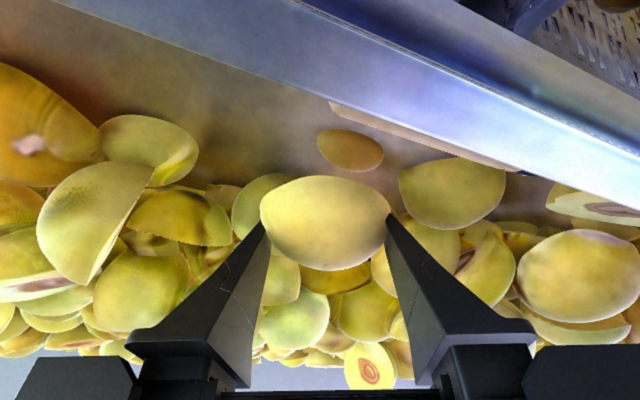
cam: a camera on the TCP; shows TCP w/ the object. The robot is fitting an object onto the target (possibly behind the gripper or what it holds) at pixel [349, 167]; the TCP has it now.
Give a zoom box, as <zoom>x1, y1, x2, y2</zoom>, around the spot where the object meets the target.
<zoom>200, 110, 420, 330</zoom>
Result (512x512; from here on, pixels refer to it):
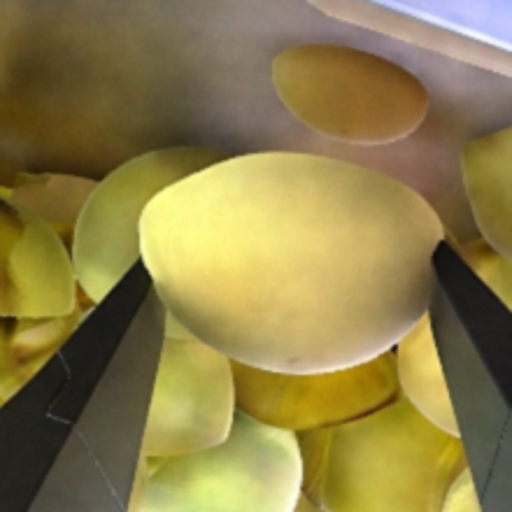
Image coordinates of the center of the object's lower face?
(294, 241)
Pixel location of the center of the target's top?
(347, 133)
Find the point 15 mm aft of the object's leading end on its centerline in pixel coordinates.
(297, 300)
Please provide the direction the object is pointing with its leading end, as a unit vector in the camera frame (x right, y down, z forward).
[-0.04, -0.82, 0.57]
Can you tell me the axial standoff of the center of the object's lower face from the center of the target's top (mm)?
26.8
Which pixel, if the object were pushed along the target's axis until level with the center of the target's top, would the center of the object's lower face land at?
(303, 136)
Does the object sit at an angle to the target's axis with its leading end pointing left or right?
Left
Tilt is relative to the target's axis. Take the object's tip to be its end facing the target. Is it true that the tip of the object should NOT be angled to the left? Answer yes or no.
yes
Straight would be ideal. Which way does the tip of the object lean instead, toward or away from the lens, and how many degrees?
Away from the lens, 13°
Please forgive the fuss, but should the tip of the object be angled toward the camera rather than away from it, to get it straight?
Yes
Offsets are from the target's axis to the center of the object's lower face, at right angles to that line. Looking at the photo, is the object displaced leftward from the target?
Yes
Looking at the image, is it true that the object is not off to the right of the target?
Yes
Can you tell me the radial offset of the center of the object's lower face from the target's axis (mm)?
10.7
